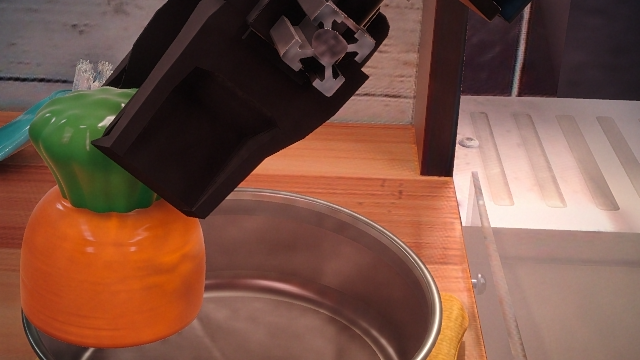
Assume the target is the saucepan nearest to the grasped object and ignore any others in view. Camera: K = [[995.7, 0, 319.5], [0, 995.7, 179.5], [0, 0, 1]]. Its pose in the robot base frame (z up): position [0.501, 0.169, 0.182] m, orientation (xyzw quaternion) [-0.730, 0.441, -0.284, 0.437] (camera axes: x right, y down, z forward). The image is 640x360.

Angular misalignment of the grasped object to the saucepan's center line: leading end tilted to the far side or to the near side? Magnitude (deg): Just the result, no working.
near side, 2.0°

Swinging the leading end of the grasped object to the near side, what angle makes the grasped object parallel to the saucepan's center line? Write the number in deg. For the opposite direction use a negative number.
-2.0

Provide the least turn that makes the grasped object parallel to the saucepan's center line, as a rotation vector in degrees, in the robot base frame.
[-3, -4, 0]

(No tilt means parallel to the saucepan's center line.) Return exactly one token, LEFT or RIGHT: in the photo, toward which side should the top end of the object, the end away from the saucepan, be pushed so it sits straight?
LEFT

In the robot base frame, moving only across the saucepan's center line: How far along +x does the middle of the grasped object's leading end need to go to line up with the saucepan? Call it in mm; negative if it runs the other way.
27.2
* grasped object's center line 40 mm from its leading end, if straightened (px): (100, 127)
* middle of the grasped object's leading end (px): (113, 300)

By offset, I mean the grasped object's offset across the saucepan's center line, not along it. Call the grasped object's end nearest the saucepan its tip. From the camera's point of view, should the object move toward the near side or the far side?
Toward the far side.

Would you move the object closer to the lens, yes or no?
No
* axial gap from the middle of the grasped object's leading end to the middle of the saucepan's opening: 7.9 mm
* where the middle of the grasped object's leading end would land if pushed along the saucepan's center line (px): (115, 330)

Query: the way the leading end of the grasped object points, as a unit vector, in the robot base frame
[-0.08, 0.05, -1.00]
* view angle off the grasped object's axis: 58.1°
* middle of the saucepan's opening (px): (236, 287)
